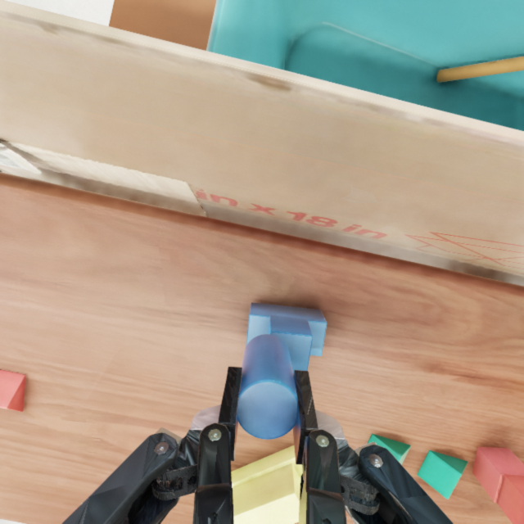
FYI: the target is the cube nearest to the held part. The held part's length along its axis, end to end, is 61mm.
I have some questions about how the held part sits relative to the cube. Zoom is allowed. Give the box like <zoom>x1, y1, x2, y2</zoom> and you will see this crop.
<zoom>210, 300, 360, 450</zoom>
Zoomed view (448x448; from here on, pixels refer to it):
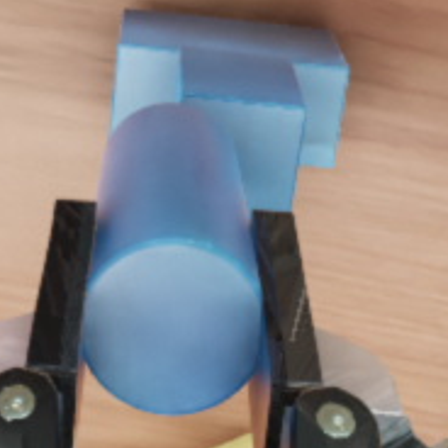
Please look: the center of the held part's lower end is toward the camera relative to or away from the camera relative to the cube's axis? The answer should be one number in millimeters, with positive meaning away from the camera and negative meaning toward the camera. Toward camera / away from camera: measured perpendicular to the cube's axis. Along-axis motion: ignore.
-2.8
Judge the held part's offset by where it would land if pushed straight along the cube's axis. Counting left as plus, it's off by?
14.9 mm
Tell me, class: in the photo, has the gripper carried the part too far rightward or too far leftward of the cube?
It has carried it too far leftward.
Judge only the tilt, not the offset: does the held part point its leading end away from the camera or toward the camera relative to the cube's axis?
away
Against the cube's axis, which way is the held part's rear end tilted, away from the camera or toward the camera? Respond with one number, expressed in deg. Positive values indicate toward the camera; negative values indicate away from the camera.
+5
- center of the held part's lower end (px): [169, 166]
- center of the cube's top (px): [236, 161]
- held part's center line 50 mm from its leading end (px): [172, 291]
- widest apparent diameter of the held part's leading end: 135 px
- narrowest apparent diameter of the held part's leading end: 128 px
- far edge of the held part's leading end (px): [174, 230]
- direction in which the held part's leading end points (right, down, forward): [0.01, -0.11, 0.99]
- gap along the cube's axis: 5.4 mm
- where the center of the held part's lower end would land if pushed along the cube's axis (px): [169, 154]
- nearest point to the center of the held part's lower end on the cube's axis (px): [237, 173]
